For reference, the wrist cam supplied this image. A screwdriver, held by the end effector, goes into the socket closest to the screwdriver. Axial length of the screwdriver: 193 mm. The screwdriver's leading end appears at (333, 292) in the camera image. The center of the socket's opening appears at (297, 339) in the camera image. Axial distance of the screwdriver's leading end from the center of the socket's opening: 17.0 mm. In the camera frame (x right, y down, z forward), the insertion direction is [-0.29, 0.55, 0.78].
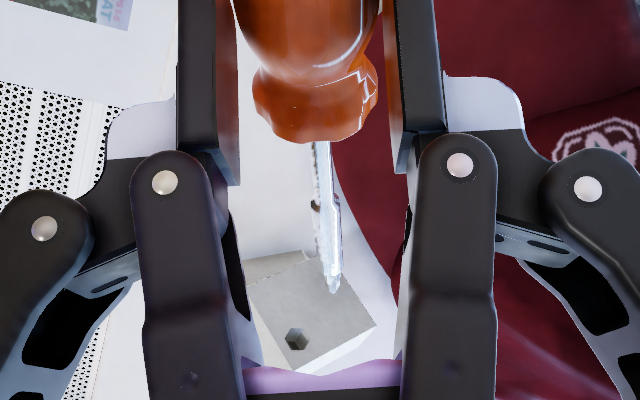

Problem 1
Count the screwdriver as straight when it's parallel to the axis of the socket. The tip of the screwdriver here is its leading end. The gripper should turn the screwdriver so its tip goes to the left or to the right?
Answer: So the tip goes to the left.

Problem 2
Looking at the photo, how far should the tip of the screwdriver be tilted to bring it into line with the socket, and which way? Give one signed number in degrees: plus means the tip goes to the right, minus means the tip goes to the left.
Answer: -20°

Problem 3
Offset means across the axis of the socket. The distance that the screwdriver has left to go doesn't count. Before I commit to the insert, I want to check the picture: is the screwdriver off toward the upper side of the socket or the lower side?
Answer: It's off toward the upper side in the picture.

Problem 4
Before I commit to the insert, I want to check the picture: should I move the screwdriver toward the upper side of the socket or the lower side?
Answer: Move it toward the lower side in the picture.
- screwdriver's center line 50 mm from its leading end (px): (326, 222)
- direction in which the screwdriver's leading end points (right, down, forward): [0.06, 0.55, 0.83]
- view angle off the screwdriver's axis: 26°
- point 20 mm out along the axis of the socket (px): (312, 318)
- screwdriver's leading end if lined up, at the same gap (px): (310, 321)
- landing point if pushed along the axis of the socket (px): (319, 310)
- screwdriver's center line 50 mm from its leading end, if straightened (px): (381, 223)
